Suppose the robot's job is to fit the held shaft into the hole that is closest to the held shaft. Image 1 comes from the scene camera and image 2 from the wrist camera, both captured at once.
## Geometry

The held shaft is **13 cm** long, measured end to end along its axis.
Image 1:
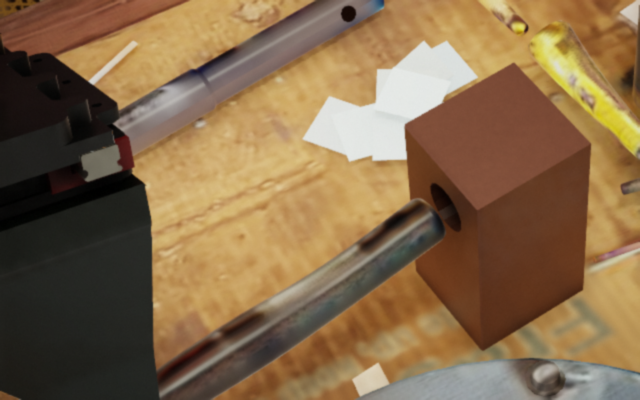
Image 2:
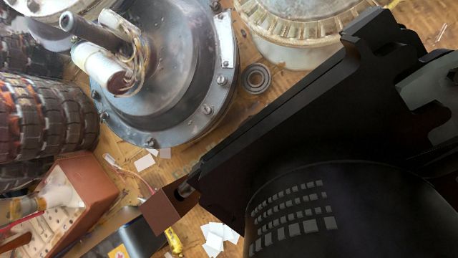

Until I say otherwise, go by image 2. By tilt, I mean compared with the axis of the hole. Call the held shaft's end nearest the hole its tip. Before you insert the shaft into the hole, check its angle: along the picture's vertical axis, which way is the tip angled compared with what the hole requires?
Down
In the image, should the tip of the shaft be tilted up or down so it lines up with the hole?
up
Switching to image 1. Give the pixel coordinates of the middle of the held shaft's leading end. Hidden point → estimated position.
(435, 215)
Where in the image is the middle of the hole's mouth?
(445, 207)
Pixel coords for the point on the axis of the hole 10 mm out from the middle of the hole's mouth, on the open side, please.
(415, 225)
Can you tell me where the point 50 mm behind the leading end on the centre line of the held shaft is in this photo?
(289, 312)
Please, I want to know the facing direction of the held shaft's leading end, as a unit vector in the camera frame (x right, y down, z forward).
[0.80, -0.52, 0.29]
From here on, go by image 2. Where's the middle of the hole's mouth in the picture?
(179, 194)
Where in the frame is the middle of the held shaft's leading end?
(182, 192)
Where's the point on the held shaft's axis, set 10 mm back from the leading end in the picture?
(187, 187)
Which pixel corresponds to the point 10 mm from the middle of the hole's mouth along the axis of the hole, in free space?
(185, 189)
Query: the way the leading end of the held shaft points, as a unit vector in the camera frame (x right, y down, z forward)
[-0.69, 0.67, 0.26]
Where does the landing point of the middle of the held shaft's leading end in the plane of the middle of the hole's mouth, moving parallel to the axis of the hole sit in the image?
(179, 194)
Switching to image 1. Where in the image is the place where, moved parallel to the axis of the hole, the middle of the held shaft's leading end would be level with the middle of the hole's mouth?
(445, 208)
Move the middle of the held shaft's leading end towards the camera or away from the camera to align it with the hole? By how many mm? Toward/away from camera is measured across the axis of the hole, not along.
Towards, 0.3 mm
